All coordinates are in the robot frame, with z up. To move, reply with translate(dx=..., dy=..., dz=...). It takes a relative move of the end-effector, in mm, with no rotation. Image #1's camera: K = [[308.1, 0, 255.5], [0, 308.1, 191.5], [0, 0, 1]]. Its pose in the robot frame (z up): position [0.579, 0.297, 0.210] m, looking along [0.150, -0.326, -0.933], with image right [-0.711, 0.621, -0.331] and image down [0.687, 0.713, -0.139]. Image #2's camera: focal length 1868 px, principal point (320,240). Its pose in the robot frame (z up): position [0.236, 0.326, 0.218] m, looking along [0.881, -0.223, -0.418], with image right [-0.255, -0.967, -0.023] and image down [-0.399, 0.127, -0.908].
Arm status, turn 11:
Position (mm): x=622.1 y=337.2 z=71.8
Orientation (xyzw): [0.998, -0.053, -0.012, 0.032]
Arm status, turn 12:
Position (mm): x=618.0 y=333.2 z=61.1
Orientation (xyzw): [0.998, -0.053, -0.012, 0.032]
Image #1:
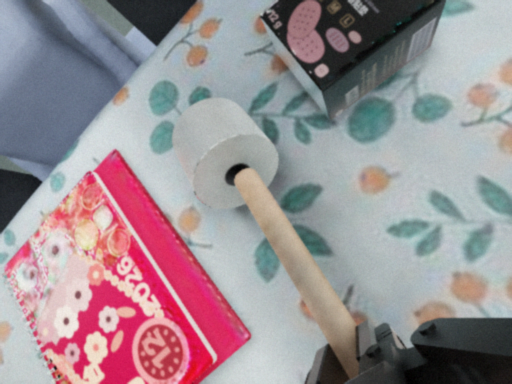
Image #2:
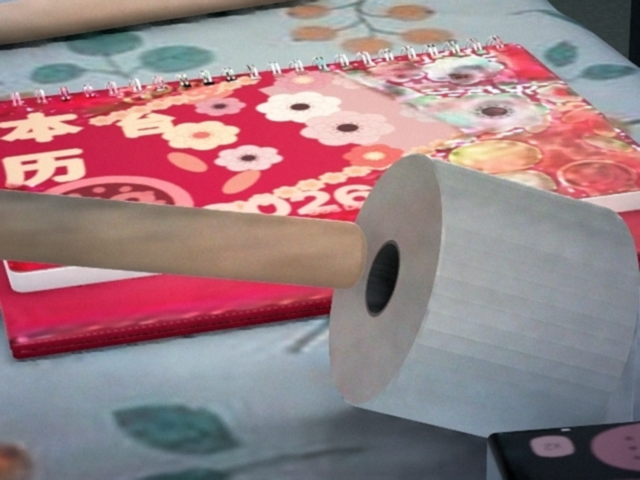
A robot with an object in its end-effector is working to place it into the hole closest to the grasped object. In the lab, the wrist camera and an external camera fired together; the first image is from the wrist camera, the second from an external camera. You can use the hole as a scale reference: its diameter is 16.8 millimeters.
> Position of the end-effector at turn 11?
x=622.1 y=337.2 z=71.8
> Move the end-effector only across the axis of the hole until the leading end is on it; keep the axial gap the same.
translate(dx=4.5, dy=2.0, dz=-5.1)
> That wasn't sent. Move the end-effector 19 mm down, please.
translate(dx=0.0, dy=0.0, dz=-19.0)
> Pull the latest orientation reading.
[0.998, -0.053, -0.012, 0.032]
